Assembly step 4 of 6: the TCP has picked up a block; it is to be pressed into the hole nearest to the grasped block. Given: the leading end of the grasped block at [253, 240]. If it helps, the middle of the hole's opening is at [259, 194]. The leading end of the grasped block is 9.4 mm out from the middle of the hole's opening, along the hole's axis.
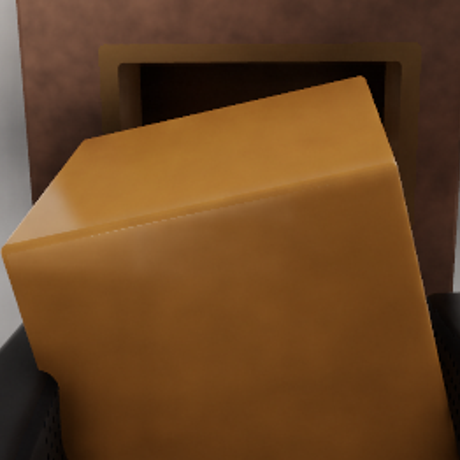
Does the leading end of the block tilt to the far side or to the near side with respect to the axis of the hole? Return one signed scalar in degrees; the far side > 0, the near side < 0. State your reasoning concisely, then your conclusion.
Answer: If it were straight, the block would be seen about 25° from end-on
It's seen about 22° from end-on
Its back end leans 25 - 22 = 3° to the near side, so its leading end points to the far side
=> 3
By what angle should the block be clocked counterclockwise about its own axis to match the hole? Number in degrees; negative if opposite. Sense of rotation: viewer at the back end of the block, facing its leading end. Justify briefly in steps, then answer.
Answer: Across its leading end, its midline runs from [118, 268] to [393, 211]
Matched to the hole, that would run from [113, 238] to [396, 241]
So it's rolled about 13° counterclockwise
=> -13
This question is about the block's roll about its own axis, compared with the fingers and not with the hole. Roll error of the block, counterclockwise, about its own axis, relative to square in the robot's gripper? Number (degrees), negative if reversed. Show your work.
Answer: Across its leading end, its midline runs from [118, 268] to [393, 211]
Square in the fingers, that would run from [113, 237] to [396, 243]
So it's rolled about 14° counterclockwise
=> 14
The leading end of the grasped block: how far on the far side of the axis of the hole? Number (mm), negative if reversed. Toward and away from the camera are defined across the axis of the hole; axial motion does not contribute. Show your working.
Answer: Leading end at [253, 240], hole at [259, 194]
Gap along the axis ≈ 9.4 mm
Pushed straight in, it lands at [255, 214]
Its miss has a component of 20.4 px to the far side
Scale that way ≈ 6.16 px/mm
Offset = 20.4 / 6.16 = 3.3 mm
=> 3.3
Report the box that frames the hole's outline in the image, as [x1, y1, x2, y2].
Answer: [116, 61, 402, 317]
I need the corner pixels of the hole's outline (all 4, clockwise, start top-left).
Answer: [116, 61], [402, 61], [391, 317], [129, 314]
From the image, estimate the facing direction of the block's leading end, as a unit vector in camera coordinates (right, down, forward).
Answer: [0.05, -0.25, 0.97]
